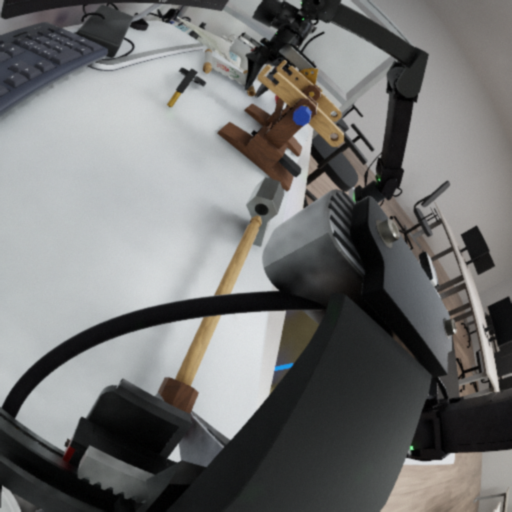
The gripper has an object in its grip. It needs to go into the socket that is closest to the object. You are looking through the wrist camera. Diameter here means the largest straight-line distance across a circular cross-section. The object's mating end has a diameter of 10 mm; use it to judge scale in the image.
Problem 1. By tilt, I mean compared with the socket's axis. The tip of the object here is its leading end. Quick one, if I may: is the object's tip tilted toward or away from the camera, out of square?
Toward
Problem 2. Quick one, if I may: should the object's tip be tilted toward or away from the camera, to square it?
Away
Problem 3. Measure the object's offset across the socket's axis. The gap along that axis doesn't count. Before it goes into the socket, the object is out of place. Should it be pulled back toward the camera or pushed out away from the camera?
Pulled back
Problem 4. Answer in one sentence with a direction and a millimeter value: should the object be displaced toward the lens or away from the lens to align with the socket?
It should be displaced 6.0 mm toward the lens.
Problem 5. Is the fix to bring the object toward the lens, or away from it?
Toward the lens, 6.0 mm.
